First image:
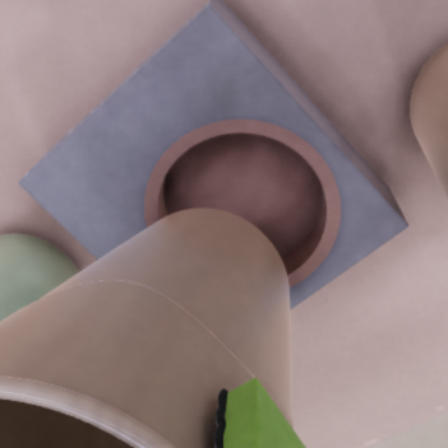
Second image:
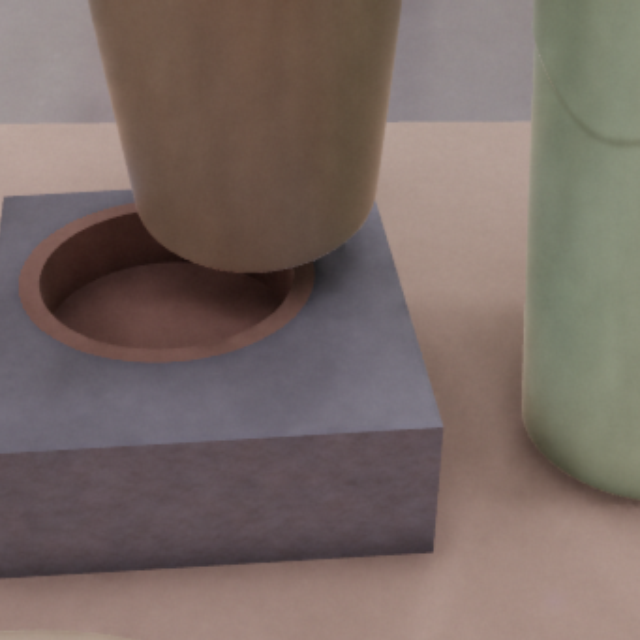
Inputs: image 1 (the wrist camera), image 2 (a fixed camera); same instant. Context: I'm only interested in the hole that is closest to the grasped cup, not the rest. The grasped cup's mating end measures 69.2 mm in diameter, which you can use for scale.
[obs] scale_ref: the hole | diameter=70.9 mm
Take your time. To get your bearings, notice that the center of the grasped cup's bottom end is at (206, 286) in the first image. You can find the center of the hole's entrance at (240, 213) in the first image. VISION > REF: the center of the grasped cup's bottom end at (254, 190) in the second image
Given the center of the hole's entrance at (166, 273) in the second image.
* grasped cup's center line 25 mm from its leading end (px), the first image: (193, 311)
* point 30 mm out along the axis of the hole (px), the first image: (239, 247)
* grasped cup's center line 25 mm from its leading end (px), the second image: (251, 119)
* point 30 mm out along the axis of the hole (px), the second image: (160, 179)
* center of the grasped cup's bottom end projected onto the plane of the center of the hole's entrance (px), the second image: (255, 251)
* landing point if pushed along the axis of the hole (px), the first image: (210, 262)
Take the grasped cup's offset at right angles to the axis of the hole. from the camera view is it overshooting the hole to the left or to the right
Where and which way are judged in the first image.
to the left
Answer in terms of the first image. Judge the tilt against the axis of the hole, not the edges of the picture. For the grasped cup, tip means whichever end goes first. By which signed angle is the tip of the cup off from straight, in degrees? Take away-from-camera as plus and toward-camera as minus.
+10°
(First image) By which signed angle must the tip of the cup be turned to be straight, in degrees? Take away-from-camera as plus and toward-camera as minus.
-10°
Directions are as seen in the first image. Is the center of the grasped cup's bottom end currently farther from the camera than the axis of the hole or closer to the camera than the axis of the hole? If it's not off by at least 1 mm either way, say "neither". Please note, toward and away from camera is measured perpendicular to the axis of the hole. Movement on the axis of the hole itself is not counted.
farther
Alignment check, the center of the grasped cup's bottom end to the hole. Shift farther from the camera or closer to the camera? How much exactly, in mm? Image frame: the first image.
25.1 mm closer
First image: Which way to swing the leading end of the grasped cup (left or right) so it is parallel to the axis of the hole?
left
